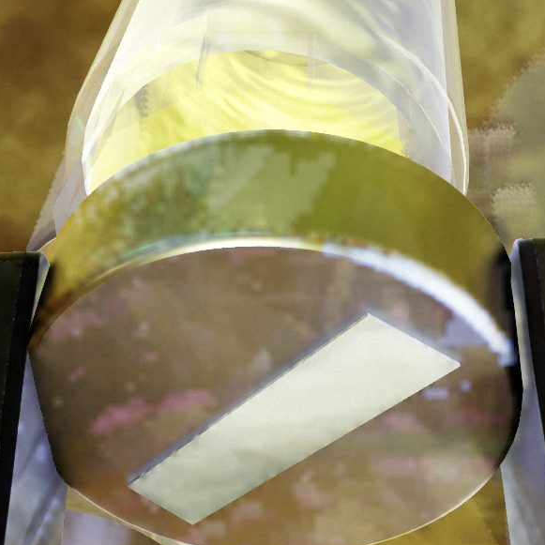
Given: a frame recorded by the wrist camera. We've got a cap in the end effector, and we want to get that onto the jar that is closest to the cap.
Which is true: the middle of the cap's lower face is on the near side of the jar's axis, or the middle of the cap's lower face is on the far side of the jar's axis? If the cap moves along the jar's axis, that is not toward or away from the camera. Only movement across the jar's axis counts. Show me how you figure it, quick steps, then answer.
Leading end at [279, 317], jar at [256, 256]
Gap along the axis ≈ 2.7 mm
Pushed straight on, it lands at [280, 299]
Its miss has a component of 41.2 px to the far side
Scale that way ≈ 8.1 px/mm
Offset = 41.2 / 8.1 = 5.1 mm
So: Far side

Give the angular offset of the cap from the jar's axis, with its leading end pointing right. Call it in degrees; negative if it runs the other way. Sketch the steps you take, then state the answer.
Leading end at [279, 317]
10 mm back along its center line: [275, 396]
If it were straight, that would be at [275, 387]
The difference has a component of 1.1 px right
At about 11.05 px/mm, that's 1.1 / 11.05 = 0.1 mm
Its rear end leans asin(0.1 / 10) = 1° that way, so its leading end points left
So: -1

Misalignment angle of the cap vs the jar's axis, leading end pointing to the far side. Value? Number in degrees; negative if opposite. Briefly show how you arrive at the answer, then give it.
Leading end at [279, 317]
10 mm back along its center line: [275, 396]
If it were straight, that would be at [275, 387]
The difference has a component of 9.1 px to the far side
At about 8.08 px/mm, that's 9.1 / 8.08 = 1.1 mm
Its rear end leans asin(1.1 / 10) = 6° that way, so its leading end points to the near side
So: -6
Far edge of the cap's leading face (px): [267, 459]
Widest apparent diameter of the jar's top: 408 px
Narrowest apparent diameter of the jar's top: 326 px
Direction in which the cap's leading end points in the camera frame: [0.03, -0.69, 0.72]
